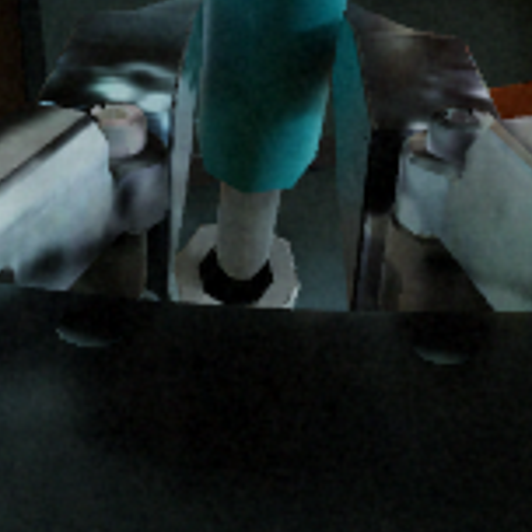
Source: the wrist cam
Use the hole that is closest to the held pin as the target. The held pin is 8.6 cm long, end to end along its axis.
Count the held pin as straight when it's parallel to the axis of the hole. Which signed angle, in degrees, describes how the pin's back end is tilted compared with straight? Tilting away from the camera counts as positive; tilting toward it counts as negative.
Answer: +5°
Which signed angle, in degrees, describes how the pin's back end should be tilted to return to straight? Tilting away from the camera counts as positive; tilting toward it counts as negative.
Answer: -5°
